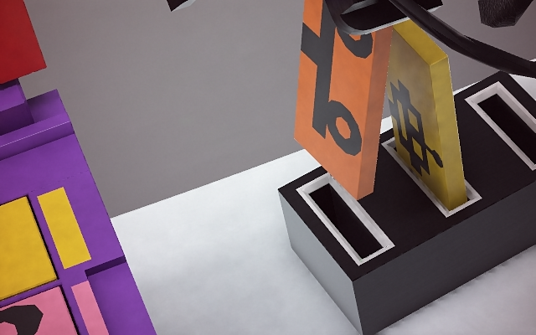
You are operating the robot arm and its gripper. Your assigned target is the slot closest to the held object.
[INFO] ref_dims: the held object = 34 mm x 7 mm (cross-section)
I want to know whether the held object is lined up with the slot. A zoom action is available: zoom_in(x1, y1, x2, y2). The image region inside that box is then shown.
zoom_in(180, 0, 490, 310)
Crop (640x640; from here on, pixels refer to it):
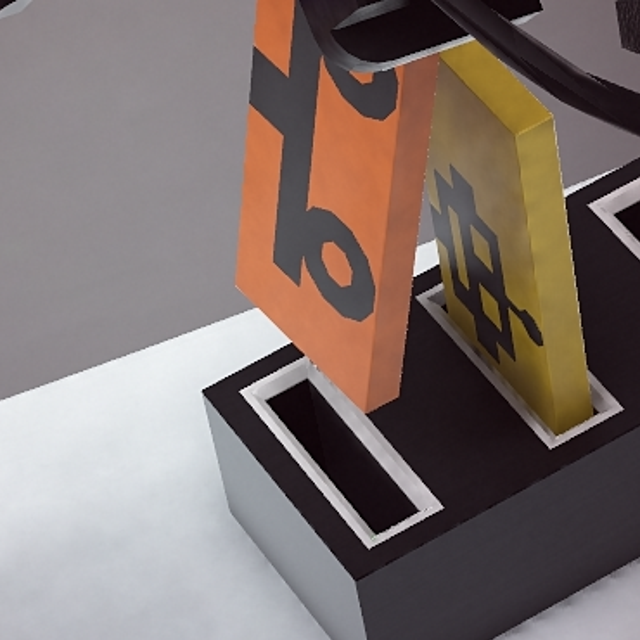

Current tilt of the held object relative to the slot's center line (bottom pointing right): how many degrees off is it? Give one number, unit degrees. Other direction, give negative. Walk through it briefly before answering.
Bottom at (315, 341)
50 mm back along its center line: (338, 108)
If it were straight, that would be at (270, 117)
The difference has a component of 68.5 px right
At about 6.73 px/mm, that's 68.5 / 6.73 = 10.2 mm
Its top leans asin(10.2 / 50) = 12° that way, so its bottom points left
Final answer: -12

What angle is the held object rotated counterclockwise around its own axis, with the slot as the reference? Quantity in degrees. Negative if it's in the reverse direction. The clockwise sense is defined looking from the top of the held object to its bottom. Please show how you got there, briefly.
Across its bottom, its midline runs from (298, 350) to (333, 332)
Matched to the slot, that would run from (296, 348) to (335, 333)
So it's rolled about 7° counterclockwise
Final answer: 7

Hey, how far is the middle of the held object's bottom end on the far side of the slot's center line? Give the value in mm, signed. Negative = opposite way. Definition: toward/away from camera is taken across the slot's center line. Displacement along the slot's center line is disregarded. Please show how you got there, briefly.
Bottom at (315, 341), slot at (339, 448)
Gap along the axis ≈ 23.1 mm
Pushed straight in, it lands at (335, 436)
Its miss has a component of 12.5 px to the far side
Scale that way ≈ 4.66 px/mm
Offset = 12.5 / 4.66 = 2.7 mm
Final answer: 2.7

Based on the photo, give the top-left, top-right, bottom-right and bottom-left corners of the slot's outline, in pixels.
(254, 392), (309, 363), (428, 505), (371, 536)

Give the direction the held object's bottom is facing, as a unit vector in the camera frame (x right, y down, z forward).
[-0.04, 0.69, 0.72]

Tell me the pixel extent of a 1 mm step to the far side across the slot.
4.7
